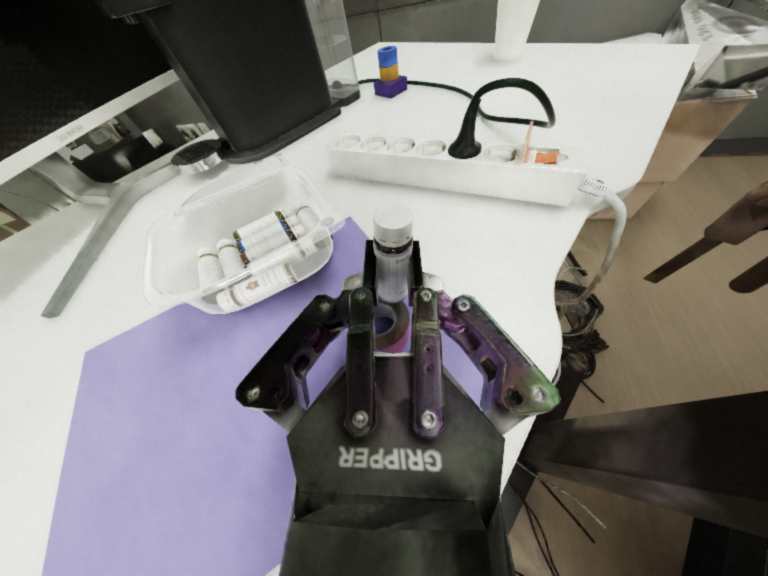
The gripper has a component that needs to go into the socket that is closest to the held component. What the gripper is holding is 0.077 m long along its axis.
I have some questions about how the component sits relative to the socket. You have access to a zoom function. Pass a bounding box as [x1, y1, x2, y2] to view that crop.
[310, 170, 470, 330]
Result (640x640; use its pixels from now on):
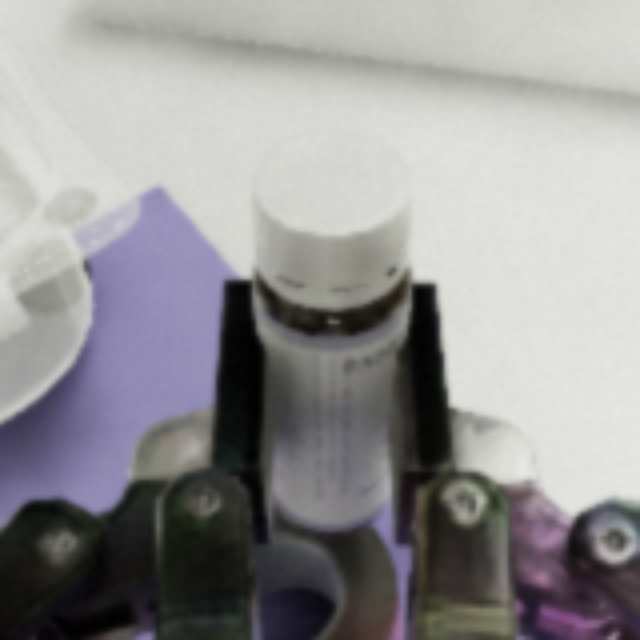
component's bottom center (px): [331, 490]
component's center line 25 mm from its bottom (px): [331, 415]
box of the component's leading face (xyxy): [273, 442, 389, 541]
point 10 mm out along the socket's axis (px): [267, 572]
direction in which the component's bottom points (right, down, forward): [0.03, 0.54, 0.84]
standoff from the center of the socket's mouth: 16.9 mm
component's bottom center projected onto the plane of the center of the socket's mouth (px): [340, 531]
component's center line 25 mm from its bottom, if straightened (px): [315, 415]
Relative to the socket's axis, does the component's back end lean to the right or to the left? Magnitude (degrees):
6.3° right
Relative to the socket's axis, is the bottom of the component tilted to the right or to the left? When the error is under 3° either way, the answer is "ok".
left
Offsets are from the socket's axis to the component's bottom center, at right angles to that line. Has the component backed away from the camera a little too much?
Yes
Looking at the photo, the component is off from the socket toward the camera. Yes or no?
No
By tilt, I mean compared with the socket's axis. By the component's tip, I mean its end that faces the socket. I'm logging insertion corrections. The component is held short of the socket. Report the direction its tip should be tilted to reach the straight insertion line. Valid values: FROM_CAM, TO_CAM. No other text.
TO_CAM
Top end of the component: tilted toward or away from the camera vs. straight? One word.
toward
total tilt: 6.5°
